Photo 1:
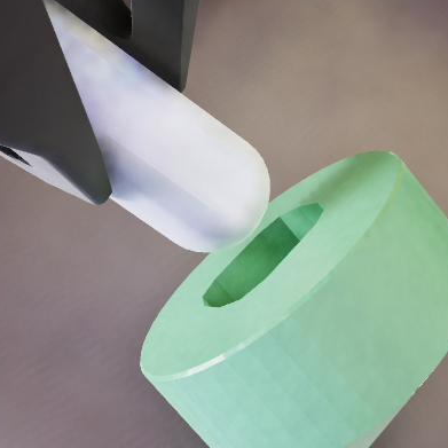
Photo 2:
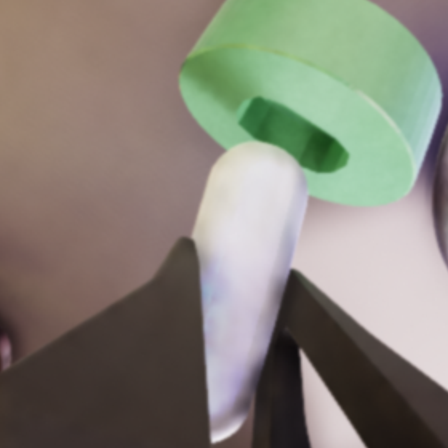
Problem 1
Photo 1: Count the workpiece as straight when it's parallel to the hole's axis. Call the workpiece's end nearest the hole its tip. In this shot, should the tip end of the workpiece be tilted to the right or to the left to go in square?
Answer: It should be tilted to the left.
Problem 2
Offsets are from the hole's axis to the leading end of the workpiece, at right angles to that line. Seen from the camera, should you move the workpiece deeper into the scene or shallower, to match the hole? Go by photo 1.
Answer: Shallower
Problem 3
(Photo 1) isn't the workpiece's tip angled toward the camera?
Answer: no
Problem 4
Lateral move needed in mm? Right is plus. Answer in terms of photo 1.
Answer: -3 mm
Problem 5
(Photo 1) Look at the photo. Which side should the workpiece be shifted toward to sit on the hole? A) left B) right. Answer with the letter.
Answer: A
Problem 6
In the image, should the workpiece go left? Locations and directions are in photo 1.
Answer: Yes
